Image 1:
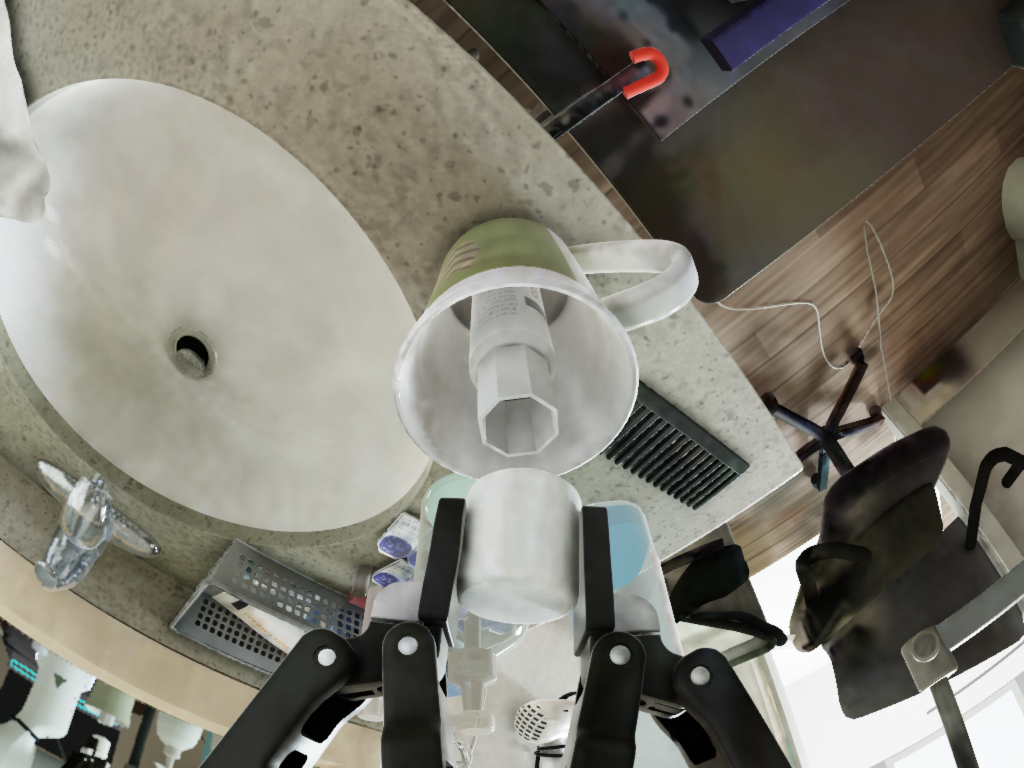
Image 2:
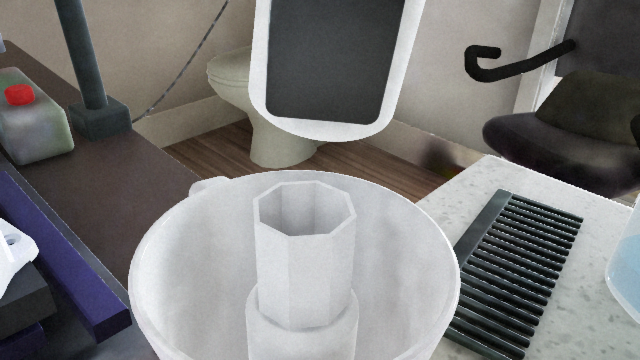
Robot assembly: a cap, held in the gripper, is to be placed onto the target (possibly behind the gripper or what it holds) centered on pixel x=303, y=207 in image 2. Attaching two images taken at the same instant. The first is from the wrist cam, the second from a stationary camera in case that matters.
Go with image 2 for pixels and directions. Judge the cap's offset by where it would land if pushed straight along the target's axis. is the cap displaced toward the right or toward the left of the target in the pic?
toward the right
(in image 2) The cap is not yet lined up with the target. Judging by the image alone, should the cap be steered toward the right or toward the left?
Toward the left
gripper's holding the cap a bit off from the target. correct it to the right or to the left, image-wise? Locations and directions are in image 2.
to the left
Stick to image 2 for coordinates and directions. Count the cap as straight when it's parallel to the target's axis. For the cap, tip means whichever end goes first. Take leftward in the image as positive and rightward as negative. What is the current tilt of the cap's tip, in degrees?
7°
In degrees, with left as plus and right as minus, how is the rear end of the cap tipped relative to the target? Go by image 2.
-7°
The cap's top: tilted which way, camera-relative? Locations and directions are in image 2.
Toward the camera.
